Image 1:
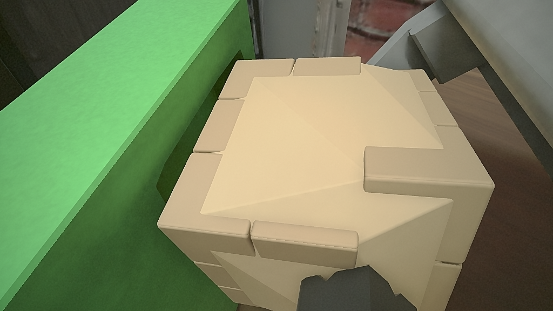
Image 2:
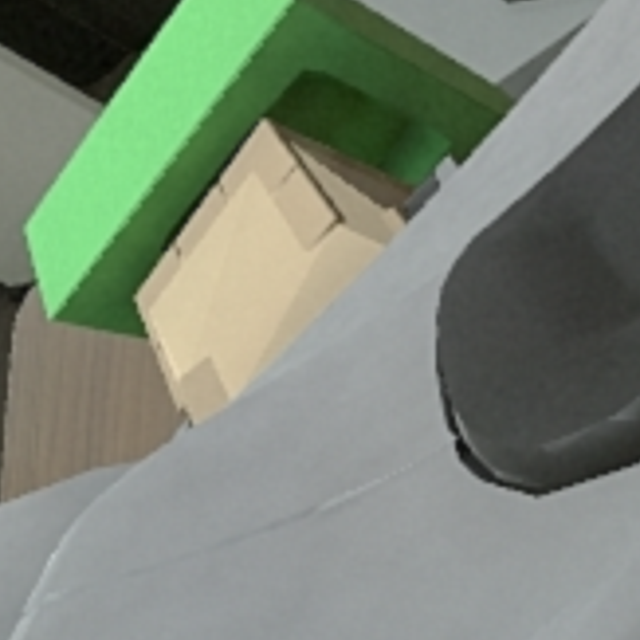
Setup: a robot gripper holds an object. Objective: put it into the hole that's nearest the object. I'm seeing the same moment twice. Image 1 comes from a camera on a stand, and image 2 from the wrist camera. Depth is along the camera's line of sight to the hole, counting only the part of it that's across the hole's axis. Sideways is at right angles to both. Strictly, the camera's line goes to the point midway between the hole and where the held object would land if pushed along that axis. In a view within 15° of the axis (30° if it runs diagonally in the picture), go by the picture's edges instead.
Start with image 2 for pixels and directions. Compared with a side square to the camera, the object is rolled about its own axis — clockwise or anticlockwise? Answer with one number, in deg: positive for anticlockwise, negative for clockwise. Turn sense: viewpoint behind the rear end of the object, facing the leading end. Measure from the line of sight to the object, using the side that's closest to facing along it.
29

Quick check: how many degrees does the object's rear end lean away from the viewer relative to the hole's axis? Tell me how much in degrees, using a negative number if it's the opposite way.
-6

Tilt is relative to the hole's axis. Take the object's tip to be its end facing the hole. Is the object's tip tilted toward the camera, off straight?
No.

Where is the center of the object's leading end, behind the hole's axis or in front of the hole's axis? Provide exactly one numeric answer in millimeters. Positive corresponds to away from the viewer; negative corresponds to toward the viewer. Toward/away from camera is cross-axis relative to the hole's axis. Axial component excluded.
0.7

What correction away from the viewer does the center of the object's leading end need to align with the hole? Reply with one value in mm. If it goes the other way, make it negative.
-0.7
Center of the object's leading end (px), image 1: (234, 185)
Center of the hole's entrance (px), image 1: (227, 164)
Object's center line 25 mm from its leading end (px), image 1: (314, 192)
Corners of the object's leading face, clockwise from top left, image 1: (236, 59), (267, 169), (232, 302), (153, 225)
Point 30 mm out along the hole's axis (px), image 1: (311, 178)
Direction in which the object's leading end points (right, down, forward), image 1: [-0.97, -0.05, 0.24]
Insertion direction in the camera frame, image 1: [-0.96, -0.15, 0.22]
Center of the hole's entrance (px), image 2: (313, 195)
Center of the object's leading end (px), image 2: (284, 243)
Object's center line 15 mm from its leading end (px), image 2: (309, 283)
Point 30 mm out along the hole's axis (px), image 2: (369, 280)
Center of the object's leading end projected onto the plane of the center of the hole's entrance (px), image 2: (272, 222)
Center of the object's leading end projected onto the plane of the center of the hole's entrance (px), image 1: (212, 181)
